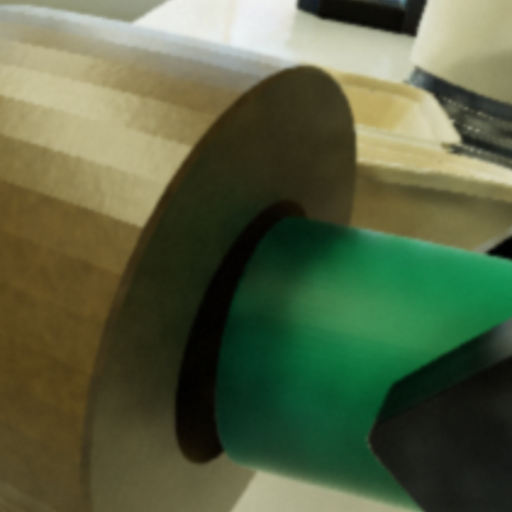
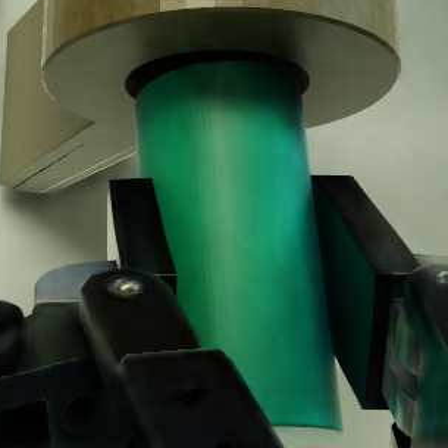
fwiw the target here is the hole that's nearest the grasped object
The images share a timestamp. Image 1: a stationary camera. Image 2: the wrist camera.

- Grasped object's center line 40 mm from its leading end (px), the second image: (238, 321)
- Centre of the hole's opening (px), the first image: (249, 334)
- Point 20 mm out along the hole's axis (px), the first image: (408, 395)
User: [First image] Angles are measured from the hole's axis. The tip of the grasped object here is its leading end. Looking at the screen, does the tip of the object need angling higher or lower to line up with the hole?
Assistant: Higher
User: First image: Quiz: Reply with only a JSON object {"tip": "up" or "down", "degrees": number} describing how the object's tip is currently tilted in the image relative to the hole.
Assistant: {"tip": "down", "degrees": 7.5}
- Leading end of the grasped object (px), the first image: (268, 341)
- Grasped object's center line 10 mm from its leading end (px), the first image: (350, 360)
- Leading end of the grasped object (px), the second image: (216, 99)
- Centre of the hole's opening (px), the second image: (215, 85)
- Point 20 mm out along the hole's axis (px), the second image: (216, 194)
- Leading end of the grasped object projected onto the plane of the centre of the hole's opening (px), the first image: (249, 333)
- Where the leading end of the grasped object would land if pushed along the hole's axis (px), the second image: (216, 85)
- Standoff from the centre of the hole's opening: 2.6 mm
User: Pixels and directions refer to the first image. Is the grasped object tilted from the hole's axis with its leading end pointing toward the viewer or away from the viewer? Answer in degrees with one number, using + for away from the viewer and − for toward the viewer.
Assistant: 0.9
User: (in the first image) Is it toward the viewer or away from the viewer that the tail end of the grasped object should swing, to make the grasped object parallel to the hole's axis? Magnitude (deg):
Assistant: Away, 0.9 deg
